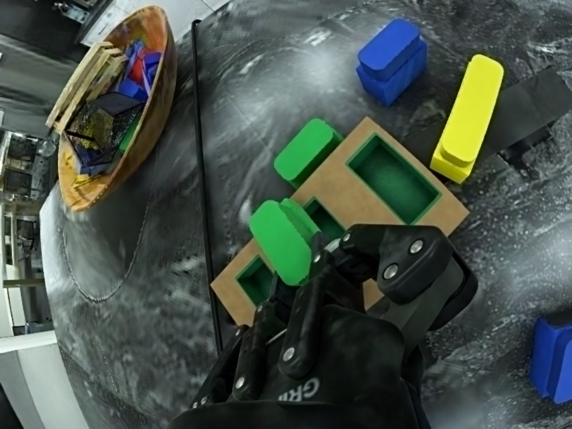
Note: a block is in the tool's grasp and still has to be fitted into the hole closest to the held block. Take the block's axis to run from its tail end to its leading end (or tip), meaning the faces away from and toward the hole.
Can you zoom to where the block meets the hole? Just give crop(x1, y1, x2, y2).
crop(210, 160, 430, 380)
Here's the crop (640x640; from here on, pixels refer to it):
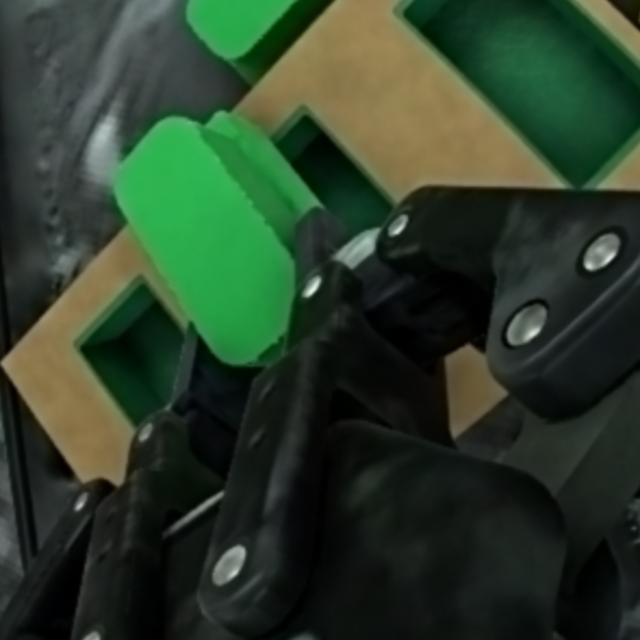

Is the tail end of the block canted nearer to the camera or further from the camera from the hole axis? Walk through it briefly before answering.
Leading end at [282, 251]
30 mm back along its center line: [216, 238]
If it were straight, that would be at [232, 257]
The difference has a component of 14.7 px further from the camera
At about 4.12 px/mm, that's 14.7 / 4.12 = 3.6 mm
Its tail end leans asin(3.6 / 30) = 7° that way, so its leading end points nearer to the camera
So: Further

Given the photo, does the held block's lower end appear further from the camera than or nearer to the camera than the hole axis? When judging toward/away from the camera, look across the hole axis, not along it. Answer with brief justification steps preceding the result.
Leading end at [282, 251], hole at [342, 243]
Gap along the axis ≈ 10.2 mm
Pushed straight in, it lands at [296, 249]
Its miss has a component of 46.5 px further from the camera
Scale that way ≈ 3.62 px/mm
Offset = 46.5 / 3.62 = 12.8 mm
So: Further

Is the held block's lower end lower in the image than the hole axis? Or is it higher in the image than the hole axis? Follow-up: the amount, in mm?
Lower, 0.1 mm

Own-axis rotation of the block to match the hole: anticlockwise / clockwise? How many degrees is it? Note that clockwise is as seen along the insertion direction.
0°

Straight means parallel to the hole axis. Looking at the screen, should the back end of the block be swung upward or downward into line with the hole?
downward

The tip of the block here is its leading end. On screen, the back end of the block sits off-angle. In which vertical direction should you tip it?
Down
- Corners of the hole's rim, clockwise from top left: [306, 112], [471, 293], [378, 376], [225, 196]
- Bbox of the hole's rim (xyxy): [225, 112, 471, 376]
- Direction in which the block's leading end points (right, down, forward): [0.55, 0.19, 0.81]
